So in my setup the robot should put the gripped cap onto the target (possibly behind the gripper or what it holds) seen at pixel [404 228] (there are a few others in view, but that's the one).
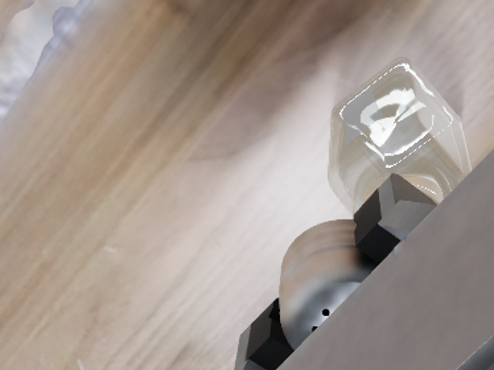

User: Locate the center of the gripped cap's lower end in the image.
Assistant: [344, 274]

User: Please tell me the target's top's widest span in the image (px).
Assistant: 105 px

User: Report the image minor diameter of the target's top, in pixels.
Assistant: 92 px

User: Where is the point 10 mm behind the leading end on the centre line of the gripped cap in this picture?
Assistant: [345, 298]

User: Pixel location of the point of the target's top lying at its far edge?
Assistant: [404, 274]

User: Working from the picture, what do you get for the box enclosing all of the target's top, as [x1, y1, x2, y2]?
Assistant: [353, 181, 457, 273]

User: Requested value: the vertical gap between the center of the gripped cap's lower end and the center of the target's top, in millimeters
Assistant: 23.1 mm

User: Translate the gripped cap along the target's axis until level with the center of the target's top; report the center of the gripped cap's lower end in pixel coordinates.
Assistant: [347, 229]

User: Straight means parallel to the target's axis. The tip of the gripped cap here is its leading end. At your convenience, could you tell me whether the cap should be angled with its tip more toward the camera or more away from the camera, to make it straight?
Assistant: Away

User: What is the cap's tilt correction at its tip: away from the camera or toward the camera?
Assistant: The tip needs 3° away from the camera.

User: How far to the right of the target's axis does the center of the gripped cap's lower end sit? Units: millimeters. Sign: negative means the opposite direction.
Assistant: -16.5

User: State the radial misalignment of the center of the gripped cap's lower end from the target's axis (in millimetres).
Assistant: 16.5 mm
